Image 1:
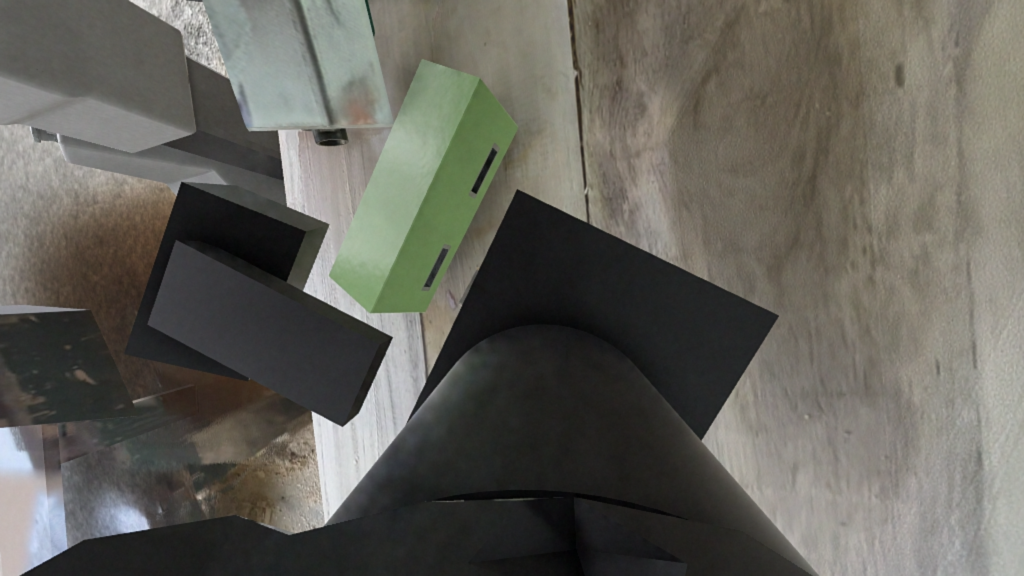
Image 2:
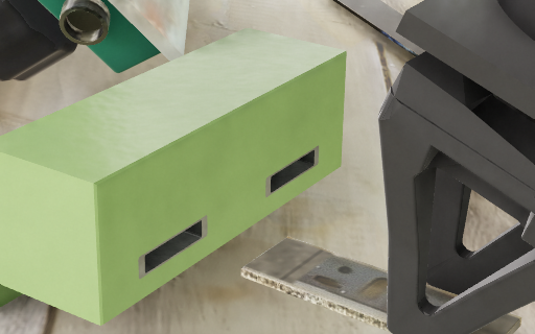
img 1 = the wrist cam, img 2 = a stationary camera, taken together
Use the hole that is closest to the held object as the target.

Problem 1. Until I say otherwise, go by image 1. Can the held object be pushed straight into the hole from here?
No. Shift the held object 2.9 mm down in the image and 6.2 mm away from the camera. Then slide it straight in.
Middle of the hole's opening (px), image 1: (436, 268)
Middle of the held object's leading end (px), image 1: (468, 285)
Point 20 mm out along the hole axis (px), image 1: (456, 282)
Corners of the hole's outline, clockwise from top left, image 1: (442, 248), (448, 249), (430, 287), (423, 286)
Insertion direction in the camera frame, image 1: [-0.77, -0.50, 0.39]
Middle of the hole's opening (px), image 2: (174, 246)
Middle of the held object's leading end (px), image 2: (264, 255)
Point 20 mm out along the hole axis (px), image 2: (223, 263)
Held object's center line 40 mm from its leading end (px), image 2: (374, 295)
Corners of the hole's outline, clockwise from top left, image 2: (144, 255), (201, 219), (201, 237), (145, 273)
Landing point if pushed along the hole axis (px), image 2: (182, 227)
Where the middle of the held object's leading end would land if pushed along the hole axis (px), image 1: (434, 261)
